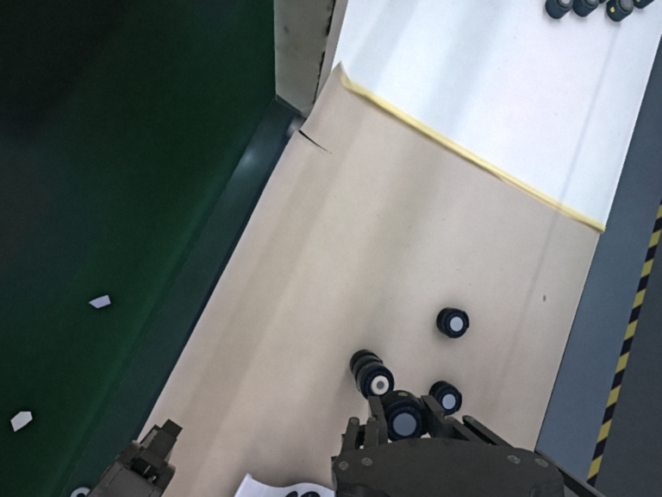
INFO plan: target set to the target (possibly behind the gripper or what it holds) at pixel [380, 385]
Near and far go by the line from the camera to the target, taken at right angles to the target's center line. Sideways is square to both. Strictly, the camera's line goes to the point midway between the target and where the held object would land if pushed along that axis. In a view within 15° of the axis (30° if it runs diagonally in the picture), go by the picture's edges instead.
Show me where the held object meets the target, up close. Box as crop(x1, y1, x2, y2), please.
crop(350, 340, 450, 440)
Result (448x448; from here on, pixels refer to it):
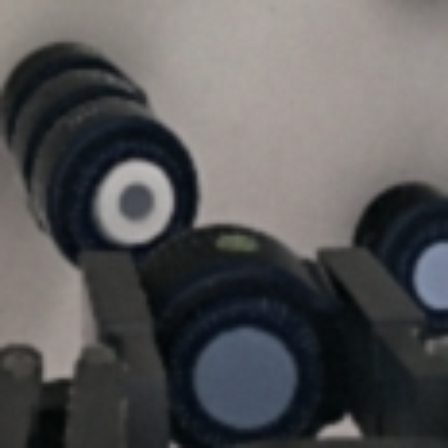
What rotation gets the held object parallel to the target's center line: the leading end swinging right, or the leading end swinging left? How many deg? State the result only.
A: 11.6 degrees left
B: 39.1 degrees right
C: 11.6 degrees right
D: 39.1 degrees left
A
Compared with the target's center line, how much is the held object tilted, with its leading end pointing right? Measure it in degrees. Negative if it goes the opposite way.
+11.6
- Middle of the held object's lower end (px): x=228, y=319
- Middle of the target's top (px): x=137, y=203
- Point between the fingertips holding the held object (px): x=231, y=322
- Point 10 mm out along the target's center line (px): x=158, y=230
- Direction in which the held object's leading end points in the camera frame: [0.01, -0.03, 1.00]
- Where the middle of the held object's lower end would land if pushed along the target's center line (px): x=137, y=204
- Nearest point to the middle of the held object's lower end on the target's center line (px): x=228, y=318
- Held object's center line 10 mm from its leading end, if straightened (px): x=260, y=360
